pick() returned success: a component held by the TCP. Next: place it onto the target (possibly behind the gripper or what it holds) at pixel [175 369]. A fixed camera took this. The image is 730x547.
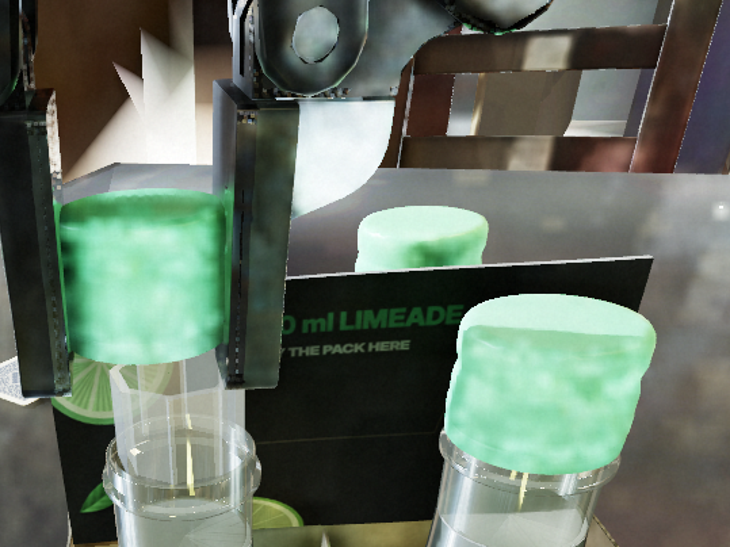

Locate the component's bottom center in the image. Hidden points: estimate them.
(145,333)
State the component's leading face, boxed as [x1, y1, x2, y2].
[63, 305, 228, 365]
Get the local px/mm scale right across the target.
6.6
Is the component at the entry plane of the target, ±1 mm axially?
no
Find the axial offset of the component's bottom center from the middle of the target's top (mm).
4.5 mm
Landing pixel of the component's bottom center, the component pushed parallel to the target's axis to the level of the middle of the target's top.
(147,360)
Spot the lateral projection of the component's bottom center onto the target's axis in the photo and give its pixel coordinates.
(174,341)
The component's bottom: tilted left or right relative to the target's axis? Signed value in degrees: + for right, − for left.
-1.6
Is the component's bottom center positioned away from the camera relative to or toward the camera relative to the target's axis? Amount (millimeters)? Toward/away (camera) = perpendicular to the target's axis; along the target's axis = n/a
away, 4.0 mm
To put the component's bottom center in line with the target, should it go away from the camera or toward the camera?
toward
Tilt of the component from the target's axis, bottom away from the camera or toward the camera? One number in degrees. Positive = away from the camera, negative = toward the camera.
-1.3
